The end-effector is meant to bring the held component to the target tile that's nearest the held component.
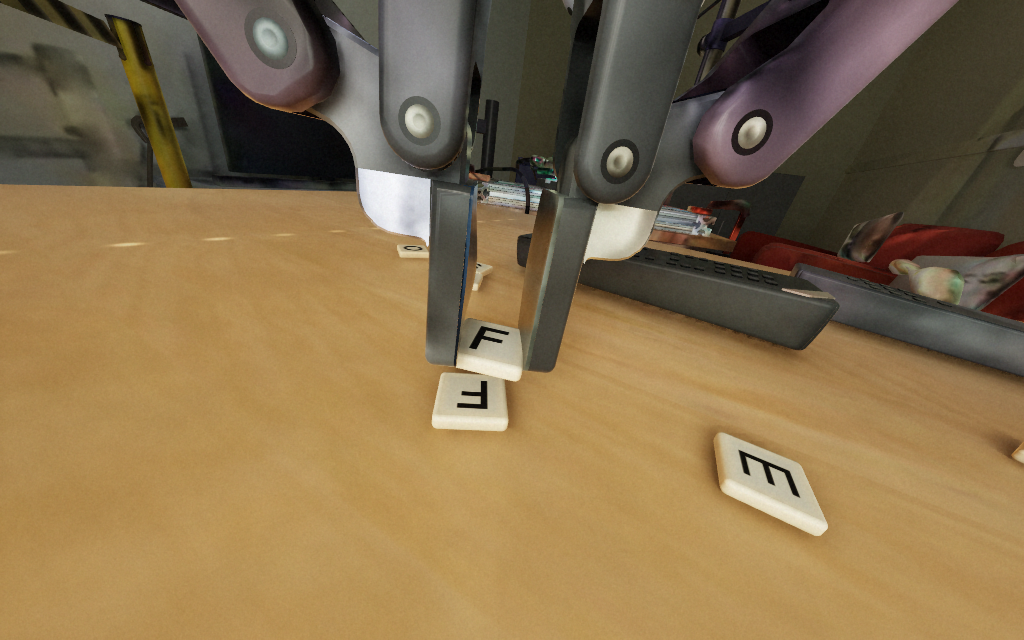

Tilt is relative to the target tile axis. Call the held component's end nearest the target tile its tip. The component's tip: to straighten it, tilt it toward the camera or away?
Toward, by 2°.
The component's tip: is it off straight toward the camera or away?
Away, by 2°.
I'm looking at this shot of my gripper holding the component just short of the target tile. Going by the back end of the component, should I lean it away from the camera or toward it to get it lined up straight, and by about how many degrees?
Away from the camera, 2°
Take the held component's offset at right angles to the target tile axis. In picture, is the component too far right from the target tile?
Yes
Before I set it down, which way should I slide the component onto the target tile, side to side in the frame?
Left
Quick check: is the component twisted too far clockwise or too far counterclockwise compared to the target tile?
clockwise
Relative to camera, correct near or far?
Near
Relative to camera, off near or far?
Far
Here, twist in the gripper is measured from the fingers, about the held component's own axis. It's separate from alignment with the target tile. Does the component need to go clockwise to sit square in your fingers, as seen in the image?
No
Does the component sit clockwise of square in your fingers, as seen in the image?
Yes
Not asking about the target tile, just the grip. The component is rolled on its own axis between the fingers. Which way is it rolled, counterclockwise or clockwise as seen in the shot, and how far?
Clockwise, 12°
